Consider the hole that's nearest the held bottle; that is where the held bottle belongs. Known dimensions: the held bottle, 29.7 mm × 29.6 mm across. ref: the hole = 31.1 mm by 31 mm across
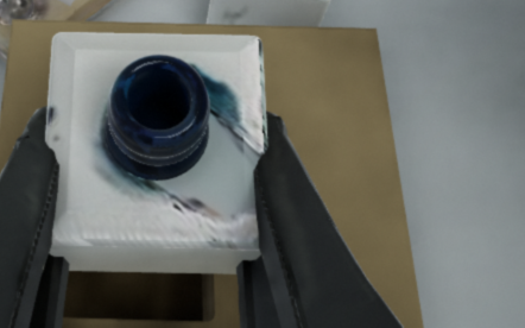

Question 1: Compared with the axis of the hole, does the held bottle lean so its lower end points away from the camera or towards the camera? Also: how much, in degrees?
Away, 6 degrees

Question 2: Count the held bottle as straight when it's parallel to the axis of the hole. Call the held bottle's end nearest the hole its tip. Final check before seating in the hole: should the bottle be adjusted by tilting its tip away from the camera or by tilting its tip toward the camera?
It should be adjusted by tilting its tip 6° toward the camera.

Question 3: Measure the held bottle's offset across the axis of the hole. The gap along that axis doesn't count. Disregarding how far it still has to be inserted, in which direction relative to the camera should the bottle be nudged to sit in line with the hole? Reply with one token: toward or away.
toward

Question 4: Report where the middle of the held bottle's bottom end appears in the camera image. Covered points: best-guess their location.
(152, 180)

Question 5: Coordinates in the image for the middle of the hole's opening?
(130, 233)

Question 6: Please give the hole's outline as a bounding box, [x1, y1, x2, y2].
[40, 154, 215, 321]

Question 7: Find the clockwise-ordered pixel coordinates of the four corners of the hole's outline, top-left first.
(54, 154), (210, 158), (215, 321), (40, 317)

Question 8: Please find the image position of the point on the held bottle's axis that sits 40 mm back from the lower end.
(159, 100)

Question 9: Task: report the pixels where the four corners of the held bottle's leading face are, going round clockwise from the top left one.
(68, 95), (239, 98), (245, 275), (57, 271)

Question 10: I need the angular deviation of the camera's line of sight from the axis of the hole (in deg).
16 degrees

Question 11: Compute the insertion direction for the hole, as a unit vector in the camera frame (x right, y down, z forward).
[-0.01, 0.50, 0.86]

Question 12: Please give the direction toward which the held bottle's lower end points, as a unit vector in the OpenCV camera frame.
[0.00, 0.40, 0.91]

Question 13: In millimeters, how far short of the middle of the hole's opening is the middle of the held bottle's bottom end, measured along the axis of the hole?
21.6 mm

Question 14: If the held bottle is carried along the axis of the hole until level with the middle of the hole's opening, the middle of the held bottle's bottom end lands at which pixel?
(149, 219)
